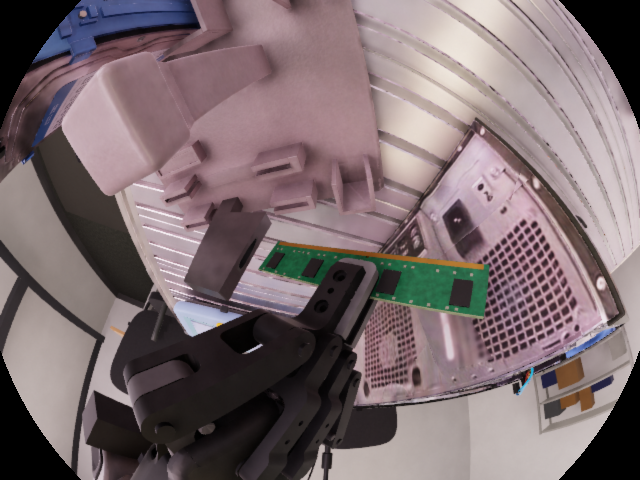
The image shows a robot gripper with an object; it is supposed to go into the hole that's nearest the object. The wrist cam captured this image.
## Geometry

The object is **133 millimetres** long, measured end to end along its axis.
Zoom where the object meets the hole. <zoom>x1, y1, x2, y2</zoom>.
<zoom>170, 170, 360, 360</zoom>
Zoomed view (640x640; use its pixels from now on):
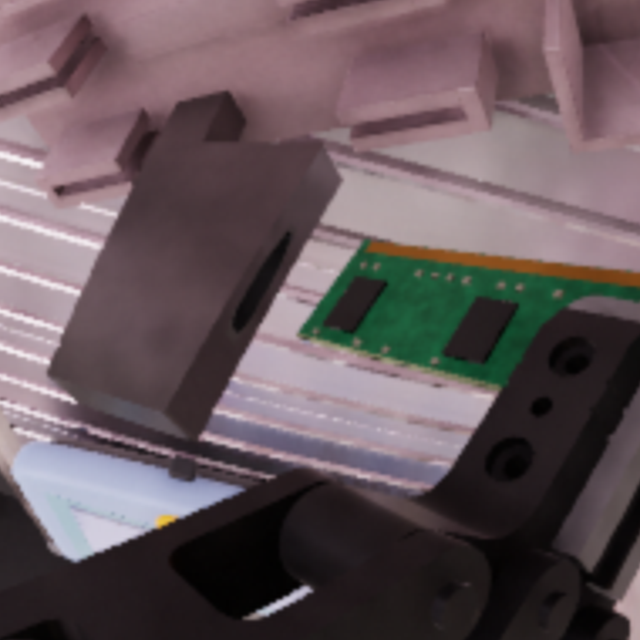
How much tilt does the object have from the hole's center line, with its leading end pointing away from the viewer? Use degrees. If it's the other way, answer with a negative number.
15
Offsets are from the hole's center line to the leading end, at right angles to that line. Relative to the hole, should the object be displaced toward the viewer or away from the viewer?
Away from the viewer
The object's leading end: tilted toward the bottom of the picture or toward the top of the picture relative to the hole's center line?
Up
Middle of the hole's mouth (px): [263, 280]
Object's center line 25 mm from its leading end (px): [418, 304]
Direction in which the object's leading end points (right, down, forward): [-0.79, -0.08, 0.61]
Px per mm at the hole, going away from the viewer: 2.8
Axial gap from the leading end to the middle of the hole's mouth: 21 mm
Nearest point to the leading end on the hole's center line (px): [338, 289]
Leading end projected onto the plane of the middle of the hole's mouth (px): [257, 278]
